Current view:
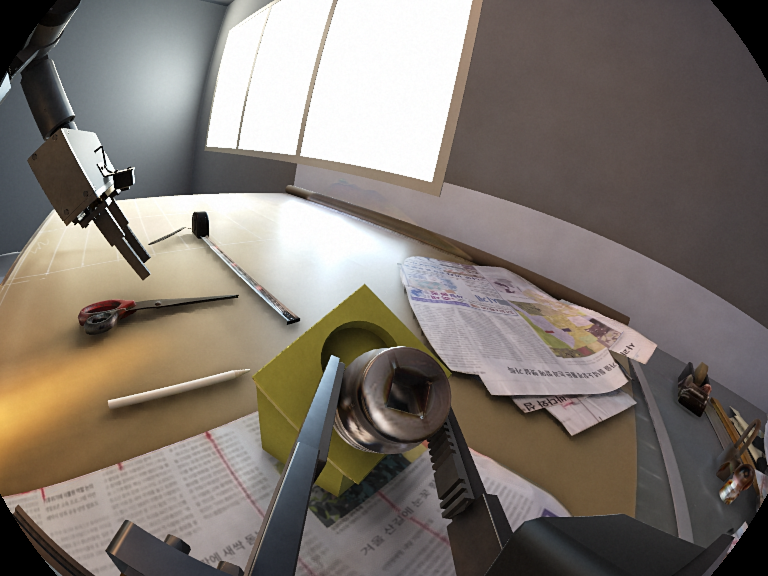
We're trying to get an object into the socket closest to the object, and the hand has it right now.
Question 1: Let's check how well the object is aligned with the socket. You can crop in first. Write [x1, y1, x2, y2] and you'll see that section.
[200, 246, 530, 576]
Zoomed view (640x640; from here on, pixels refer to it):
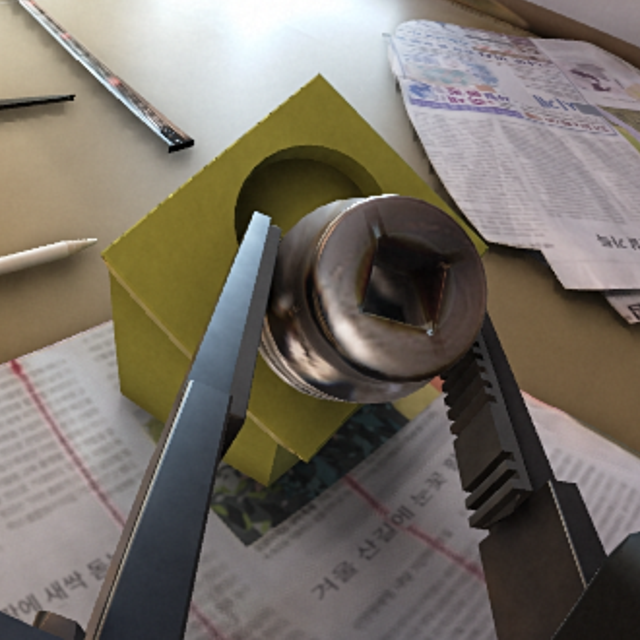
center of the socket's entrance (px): [316, 222]
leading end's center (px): [338, 310]
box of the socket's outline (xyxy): [234, 144, 391, 303]
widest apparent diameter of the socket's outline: 164 px
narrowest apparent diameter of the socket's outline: 152 px
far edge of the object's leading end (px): [410, 270]
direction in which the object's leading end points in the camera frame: [-0.34, 0.46, 0.82]
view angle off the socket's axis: 20 deg
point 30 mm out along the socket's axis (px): [352, 194]
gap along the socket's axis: 18.8 mm
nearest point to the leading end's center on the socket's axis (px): [337, 205]
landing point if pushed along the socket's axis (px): [316, 315]
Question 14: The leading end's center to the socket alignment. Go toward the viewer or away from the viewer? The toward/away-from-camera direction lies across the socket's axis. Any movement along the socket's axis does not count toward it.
away
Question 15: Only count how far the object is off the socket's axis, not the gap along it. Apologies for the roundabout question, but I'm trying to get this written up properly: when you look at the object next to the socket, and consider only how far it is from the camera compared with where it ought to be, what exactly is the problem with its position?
It's too close to the camera
